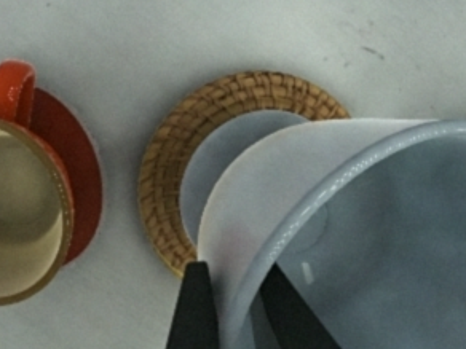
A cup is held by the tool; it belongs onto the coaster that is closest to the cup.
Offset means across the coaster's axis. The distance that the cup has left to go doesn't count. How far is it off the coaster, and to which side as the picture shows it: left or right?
7 mm to the left

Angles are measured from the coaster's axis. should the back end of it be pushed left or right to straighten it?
left

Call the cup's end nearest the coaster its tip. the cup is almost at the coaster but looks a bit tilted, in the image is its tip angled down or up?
its tip is angled up.

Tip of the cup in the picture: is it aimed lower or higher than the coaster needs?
higher

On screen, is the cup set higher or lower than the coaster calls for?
higher
